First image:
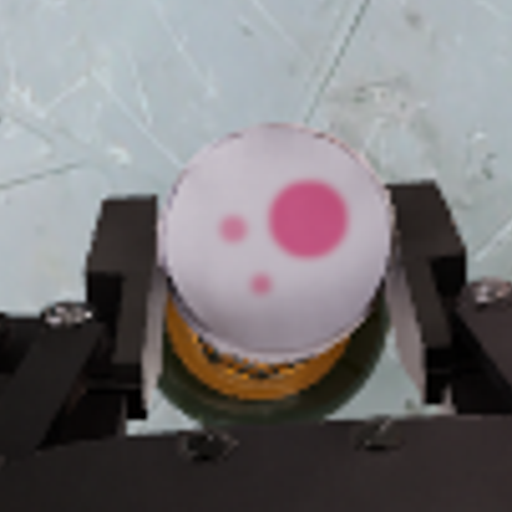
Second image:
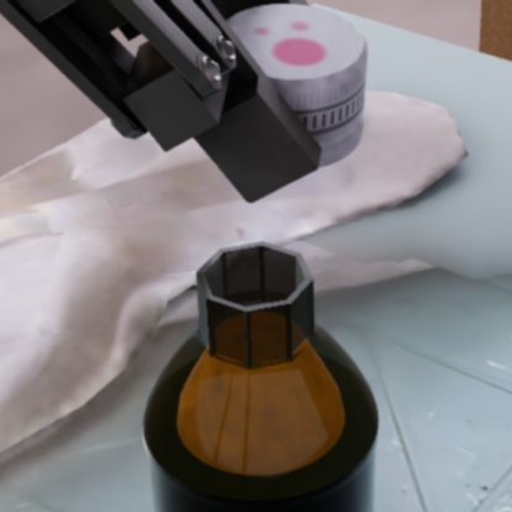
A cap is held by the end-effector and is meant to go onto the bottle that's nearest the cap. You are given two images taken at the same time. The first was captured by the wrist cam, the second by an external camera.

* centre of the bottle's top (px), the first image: (260, 309)
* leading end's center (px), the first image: (273, 254)
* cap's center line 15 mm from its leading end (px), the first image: (276, 241)
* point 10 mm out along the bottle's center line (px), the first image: (260, 309)
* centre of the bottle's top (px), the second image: (253, 275)
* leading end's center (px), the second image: (285, 126)
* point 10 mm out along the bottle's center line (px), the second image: (251, 234)
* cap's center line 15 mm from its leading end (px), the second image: (289, 57)
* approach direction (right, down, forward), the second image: [0.03, 0.80, 0.60]
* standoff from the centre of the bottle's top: 36 mm
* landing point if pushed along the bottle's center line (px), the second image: (289, 283)
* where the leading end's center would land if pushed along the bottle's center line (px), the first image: (271, 262)
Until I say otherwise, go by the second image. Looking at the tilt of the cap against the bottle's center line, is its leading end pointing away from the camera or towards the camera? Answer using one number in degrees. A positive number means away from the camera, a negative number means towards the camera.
2
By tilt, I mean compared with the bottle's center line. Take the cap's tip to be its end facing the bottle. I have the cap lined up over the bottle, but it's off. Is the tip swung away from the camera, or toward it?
Away from the camera.
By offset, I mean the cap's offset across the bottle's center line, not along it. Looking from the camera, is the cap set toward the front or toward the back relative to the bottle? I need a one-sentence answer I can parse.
It is set toward the front.
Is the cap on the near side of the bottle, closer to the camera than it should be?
Yes
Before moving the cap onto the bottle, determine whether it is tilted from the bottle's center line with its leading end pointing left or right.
left
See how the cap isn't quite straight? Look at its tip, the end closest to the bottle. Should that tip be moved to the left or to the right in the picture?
Right
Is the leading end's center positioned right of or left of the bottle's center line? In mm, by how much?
right, 7 mm
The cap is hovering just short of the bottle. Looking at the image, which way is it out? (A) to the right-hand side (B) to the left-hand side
A
